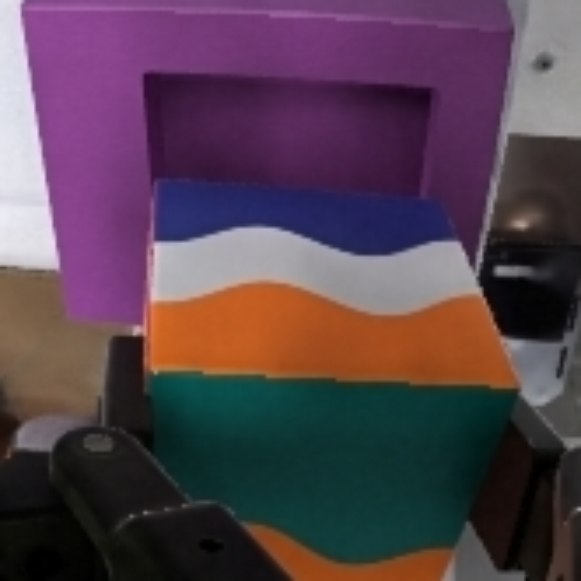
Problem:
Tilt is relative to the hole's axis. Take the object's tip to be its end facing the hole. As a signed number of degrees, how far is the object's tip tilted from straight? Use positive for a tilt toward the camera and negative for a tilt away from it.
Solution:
-7°
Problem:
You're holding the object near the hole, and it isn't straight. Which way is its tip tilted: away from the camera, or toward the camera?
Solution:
away
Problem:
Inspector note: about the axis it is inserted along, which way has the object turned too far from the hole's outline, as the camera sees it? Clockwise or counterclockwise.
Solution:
clockwise
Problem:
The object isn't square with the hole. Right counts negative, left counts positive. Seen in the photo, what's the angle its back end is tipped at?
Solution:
-9°
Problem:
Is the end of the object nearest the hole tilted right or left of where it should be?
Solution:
left
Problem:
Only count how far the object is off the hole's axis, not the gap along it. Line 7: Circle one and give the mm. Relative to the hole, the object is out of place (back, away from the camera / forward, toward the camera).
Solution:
Back, away from the camera, 6.8 mm
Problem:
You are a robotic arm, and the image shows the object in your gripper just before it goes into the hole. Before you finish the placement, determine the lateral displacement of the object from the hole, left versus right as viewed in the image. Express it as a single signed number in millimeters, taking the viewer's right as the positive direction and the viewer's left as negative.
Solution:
+1.8 mm
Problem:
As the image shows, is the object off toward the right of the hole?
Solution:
Yes
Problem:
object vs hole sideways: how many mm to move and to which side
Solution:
1.8 mm, left
